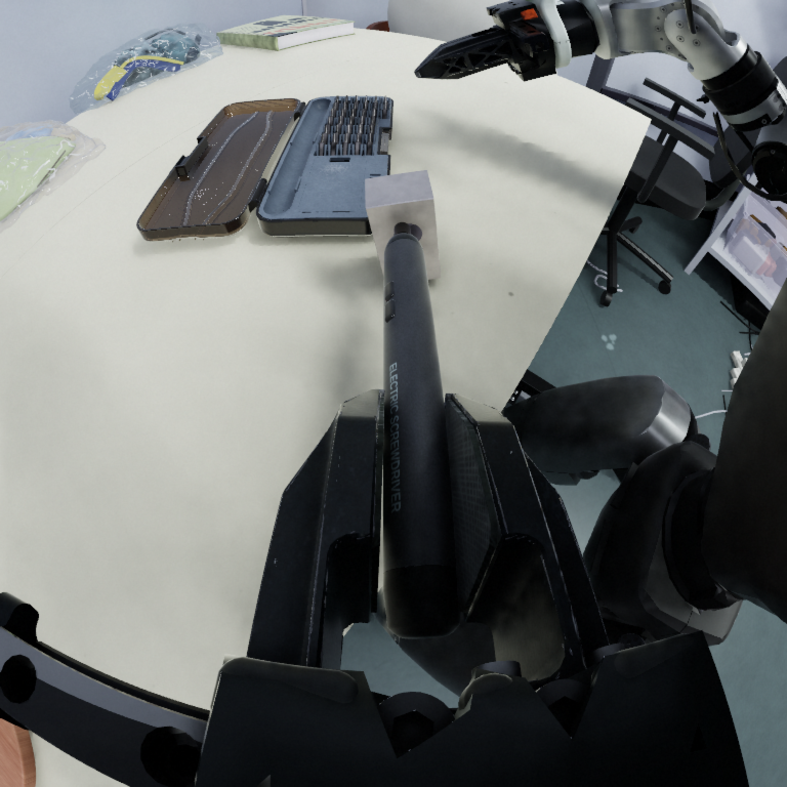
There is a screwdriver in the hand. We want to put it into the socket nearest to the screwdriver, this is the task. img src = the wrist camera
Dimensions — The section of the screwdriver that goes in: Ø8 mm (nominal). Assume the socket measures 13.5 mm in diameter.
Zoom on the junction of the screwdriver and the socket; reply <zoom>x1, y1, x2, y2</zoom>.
<zoom>350, 170, 460, 280</zoom>
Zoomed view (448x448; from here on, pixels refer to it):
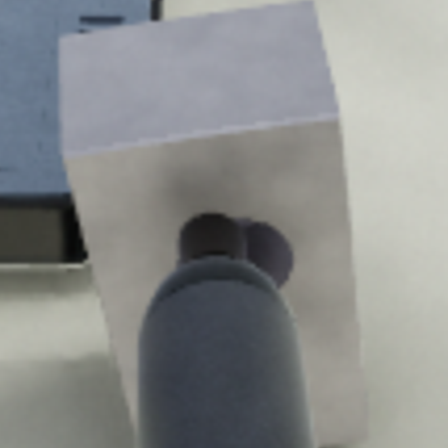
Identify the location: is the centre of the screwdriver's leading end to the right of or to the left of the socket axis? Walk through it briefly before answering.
Leading end at [211, 240], socket at [235, 263]
Gap along the axis ≈ 1.8 mm
Pushed straight in, it lands at [210, 230]
Its miss has a component of 21.0 px to the left
Scale that way ≈ 8.86 px/mm
Offset = 21.0 / 8.86 = 2.4 mm
Answer: Left
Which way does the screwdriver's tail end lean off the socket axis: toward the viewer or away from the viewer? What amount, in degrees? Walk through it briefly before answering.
If it were straight, the screwdriver would be seen about 40° from end-on
It's seen about 27° from end-on
Its tail end leans 40 - 27 = 13° toward the viewer, so its leading end points away from the viewer
Answer: Toward, 13 deg
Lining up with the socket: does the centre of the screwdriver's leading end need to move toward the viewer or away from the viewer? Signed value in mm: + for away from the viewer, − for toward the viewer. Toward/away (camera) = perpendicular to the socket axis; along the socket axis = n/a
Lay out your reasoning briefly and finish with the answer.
Leading end at [211, 240], socket at [235, 263]
Gap along the axis ≈ 1.8 mm
Pushed straight in, it lands at [210, 230]
Its miss has a component of 36.2 px toward the viewer
Scale that way ≈ 6.59 px/mm
Offset = 36.2 / 6.59 = 5.5 mm
Answer: 5.5
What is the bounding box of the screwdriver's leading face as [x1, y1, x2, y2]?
[177, 210, 245, 270]
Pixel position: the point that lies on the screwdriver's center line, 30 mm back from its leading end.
[221, 379]
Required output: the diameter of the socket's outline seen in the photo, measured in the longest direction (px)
117 px
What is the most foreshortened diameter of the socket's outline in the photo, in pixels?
87 px
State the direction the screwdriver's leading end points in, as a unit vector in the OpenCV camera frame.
[-0.01, -0.78, 0.63]
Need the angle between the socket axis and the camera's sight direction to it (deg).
41 deg
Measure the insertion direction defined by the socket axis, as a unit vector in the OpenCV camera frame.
[-0.06, -0.90, 0.44]
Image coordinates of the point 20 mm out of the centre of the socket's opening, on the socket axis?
[251, 384]
